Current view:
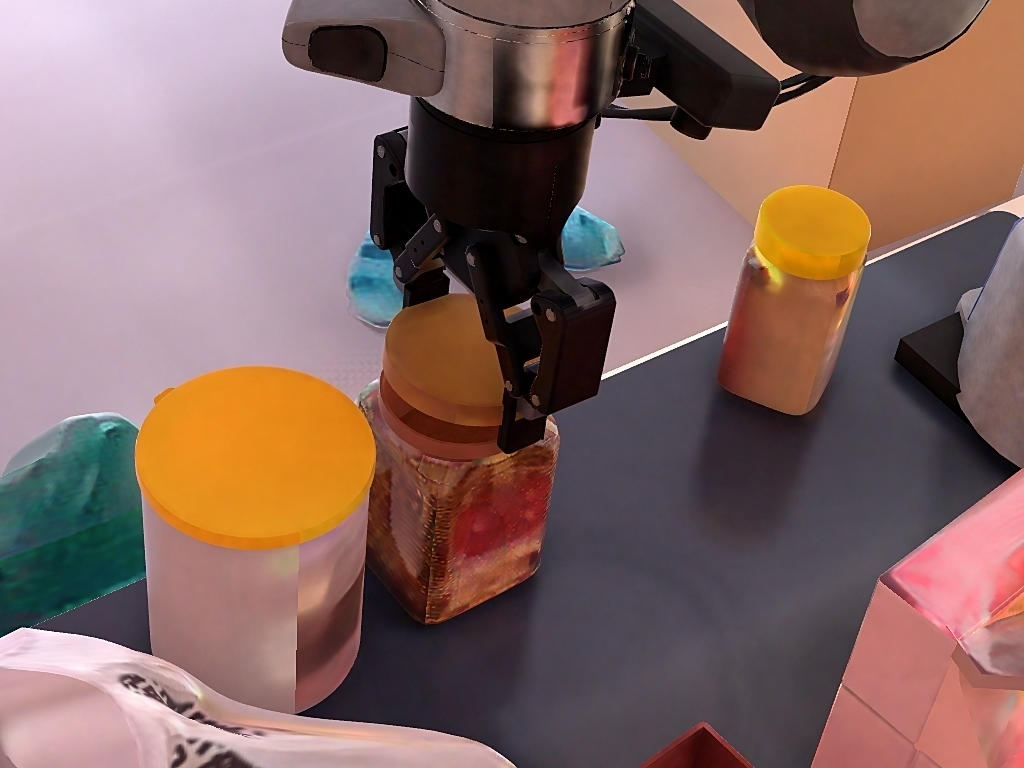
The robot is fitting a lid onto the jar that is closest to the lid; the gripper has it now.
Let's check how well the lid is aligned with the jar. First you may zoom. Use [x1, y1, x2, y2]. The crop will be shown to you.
[280, 230, 630, 580]
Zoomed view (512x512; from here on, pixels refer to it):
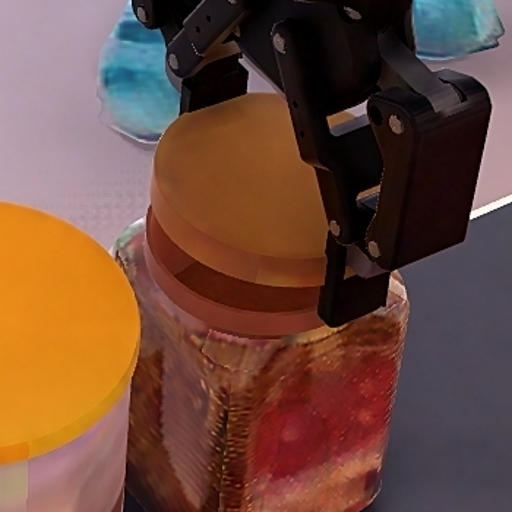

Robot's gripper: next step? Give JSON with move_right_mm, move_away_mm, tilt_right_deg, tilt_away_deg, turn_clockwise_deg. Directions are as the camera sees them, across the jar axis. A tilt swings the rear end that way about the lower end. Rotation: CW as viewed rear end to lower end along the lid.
{"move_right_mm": -3.2, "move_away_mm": 3.7, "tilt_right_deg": -2, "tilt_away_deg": -4, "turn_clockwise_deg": 0}

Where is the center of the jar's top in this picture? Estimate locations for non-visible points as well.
[263, 230]

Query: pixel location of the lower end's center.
[277, 199]

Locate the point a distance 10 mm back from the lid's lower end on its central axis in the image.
[281, 175]

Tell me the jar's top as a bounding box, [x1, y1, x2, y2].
[145, 149, 380, 316]

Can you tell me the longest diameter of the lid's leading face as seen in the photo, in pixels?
256

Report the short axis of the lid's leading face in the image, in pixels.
165

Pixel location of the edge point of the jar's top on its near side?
[254, 315]

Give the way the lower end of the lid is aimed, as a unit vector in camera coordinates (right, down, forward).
[-0.14, 0.75, 0.65]

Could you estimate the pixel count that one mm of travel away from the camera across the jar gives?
2.2

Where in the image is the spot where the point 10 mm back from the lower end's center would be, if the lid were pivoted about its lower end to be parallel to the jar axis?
[280, 176]

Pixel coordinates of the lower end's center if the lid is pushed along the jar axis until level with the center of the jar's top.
[273, 239]

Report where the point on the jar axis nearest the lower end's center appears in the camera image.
[268, 190]
